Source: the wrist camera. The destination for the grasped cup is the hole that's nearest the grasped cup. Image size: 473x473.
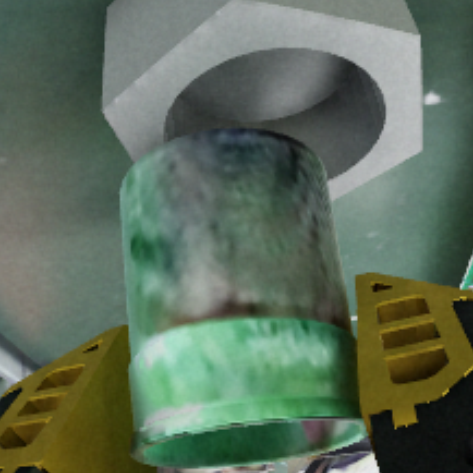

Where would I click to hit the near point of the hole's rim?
(269, 48)
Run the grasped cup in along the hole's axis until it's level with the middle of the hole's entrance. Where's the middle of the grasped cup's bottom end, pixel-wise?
(221, 173)
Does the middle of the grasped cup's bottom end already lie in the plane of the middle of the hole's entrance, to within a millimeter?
no
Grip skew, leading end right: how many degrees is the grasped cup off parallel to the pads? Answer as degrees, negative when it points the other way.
+0.1
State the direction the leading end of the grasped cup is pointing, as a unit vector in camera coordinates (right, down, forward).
[-0.10, -0.88, 0.46]
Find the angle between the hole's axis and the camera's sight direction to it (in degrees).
50.1
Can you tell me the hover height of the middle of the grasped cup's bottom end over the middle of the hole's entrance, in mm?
5
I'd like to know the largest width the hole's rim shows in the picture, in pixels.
224
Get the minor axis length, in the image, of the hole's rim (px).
145
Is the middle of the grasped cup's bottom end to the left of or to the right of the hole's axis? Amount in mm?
16 mm left
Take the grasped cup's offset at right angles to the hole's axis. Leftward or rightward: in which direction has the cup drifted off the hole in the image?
Leftward
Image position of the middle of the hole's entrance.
(276, 131)
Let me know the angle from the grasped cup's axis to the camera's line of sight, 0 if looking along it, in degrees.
56.5
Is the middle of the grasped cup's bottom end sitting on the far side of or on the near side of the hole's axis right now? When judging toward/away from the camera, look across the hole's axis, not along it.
far side
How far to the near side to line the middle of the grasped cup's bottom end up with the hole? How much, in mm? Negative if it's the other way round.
+15
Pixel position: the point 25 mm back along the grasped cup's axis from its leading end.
(232, 270)
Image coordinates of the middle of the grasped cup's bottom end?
(223, 189)
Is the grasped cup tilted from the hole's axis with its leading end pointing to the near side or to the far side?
near side
